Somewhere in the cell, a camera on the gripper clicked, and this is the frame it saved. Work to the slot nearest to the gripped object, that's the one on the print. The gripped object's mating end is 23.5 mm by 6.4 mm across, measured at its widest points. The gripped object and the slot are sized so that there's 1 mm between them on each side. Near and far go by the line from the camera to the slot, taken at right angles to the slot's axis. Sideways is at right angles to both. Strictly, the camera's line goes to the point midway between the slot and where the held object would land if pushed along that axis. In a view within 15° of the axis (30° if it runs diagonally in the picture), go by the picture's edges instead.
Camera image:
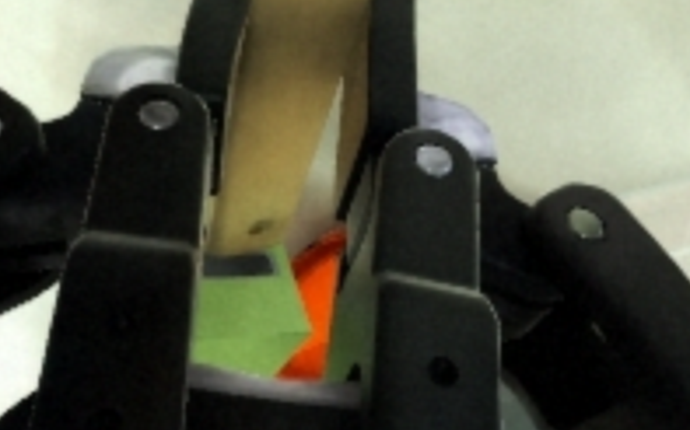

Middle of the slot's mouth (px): (233, 265)
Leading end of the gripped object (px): (243, 244)
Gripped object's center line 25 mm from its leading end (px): (252, 206)
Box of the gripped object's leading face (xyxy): [208, 231, 278, 258]
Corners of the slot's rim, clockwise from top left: (191, 254), (267, 253), (274, 275), (197, 277)
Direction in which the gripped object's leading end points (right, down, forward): [-0.16, 0.32, 0.93]
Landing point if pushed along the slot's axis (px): (233, 262)
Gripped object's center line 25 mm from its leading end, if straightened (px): (275, 190)

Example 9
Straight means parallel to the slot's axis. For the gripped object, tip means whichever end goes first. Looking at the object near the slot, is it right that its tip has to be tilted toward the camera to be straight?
Yes

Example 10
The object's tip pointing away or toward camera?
away

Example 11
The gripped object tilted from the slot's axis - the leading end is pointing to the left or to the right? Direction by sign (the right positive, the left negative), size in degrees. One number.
7

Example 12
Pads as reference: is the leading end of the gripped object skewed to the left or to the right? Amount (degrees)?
Left, 1°
